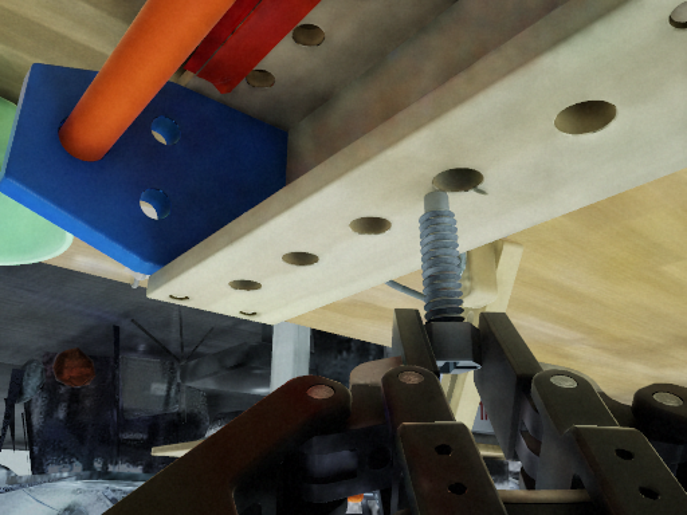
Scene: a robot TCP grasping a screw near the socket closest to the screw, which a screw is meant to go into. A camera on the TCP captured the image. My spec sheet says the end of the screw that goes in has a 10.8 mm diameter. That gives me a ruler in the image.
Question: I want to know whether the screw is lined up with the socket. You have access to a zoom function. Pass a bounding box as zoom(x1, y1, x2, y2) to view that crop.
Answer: zoom(350, 160, 540, 350)
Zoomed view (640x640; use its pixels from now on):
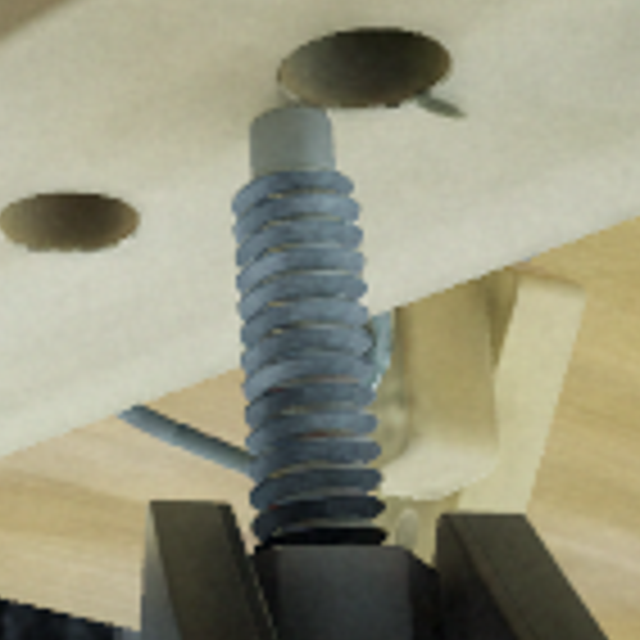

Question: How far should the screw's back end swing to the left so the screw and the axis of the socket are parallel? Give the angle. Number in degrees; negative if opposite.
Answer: 0.9

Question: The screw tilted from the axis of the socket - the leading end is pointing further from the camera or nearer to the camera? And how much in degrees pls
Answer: 0.9° nearer

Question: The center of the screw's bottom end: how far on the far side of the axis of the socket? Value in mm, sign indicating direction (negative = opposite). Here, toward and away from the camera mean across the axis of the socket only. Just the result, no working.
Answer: 2.8

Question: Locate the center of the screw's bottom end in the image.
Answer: (289, 122)

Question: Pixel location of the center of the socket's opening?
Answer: (365, 71)

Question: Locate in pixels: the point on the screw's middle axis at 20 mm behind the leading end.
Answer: (304, 332)

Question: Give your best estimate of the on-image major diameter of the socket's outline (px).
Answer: 170

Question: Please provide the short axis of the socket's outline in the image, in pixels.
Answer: 81

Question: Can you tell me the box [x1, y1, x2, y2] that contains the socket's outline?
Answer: [281, 29, 450, 111]

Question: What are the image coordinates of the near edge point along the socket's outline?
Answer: (363, 29)

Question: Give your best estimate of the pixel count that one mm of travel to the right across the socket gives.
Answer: 11.8

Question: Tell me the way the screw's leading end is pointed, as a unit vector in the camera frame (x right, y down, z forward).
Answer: [-0.01, -0.93, 0.37]

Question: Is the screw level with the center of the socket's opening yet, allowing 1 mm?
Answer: no

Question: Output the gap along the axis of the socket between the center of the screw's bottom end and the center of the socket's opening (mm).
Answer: 2.9

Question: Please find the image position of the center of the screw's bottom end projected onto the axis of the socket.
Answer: (367, 101)

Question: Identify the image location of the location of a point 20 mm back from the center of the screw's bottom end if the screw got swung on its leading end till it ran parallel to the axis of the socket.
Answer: (301, 331)

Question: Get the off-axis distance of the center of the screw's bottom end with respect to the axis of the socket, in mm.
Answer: 7.2
